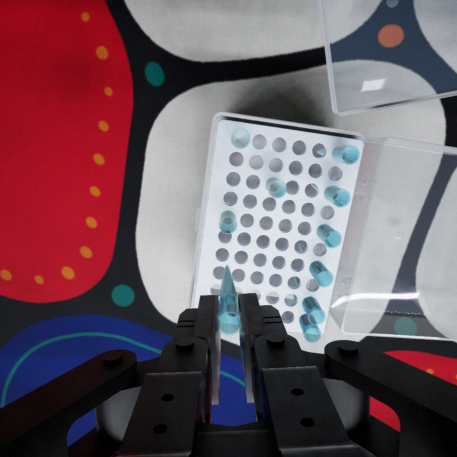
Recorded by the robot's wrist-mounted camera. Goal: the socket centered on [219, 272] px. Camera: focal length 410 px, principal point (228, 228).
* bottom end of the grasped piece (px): (226, 266)
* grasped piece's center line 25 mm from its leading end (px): (227, 281)
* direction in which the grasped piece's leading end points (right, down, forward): [-0.02, -0.19, 0.98]
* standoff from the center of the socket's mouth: 12.2 mm
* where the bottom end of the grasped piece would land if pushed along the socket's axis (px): (226, 259)

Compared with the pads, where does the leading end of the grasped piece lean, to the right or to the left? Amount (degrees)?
0 deg

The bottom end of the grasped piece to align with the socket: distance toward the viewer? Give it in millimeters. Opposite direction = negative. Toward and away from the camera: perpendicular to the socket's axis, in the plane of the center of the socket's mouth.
-7.9

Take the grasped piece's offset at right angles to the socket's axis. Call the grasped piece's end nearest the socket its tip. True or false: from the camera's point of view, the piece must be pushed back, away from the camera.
True

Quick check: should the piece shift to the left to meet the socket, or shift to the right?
It should shift to the left.

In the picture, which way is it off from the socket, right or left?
right

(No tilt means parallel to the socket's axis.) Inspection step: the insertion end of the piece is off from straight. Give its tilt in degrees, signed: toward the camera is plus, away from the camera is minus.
-2°
